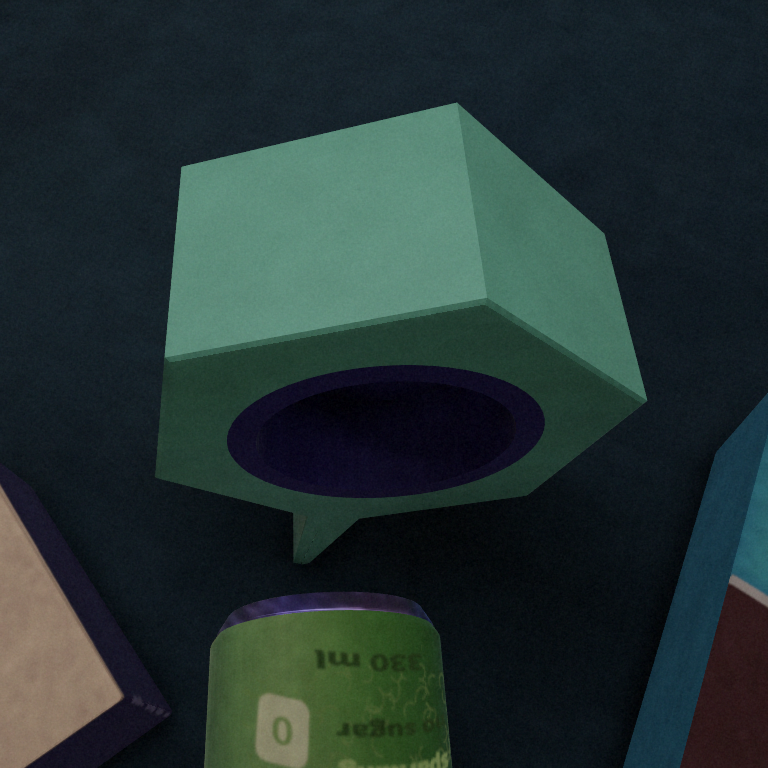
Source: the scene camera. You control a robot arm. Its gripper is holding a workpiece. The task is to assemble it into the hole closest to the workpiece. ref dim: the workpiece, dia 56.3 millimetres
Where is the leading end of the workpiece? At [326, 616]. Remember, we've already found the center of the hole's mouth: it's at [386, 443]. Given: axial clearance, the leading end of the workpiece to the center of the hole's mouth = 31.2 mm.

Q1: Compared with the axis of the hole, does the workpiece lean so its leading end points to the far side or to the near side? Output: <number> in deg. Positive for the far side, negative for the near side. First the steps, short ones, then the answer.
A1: If it were straight, the workpiece would be seen about 79° from end-on
It's seen about 77° from end-on
Its tail end leans 79 - 77 = 2° to the near side, so its leading end points to the far side
Answer: 2
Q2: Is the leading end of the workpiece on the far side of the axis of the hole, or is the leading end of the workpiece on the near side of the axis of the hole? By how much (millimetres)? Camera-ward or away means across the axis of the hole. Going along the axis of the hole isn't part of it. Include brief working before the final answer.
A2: Leading end at [326, 616], hole at [386, 443]
Gap along the axis ≈ 31.2 mm
Pushed straight in, it lands at [323, 498]
Its miss has a component of 51.7 px to the far side
Scale that way ≈ 1.48 px/mm
Offset = 51.7 / 1.48 = 34.9 mm
Answer: Far side, 34.9 mm
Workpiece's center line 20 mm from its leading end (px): [327, 701]
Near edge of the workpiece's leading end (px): [320, 590]
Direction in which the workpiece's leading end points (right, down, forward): [-0.06, -0.87, 0.49]
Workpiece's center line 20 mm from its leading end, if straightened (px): [328, 701]
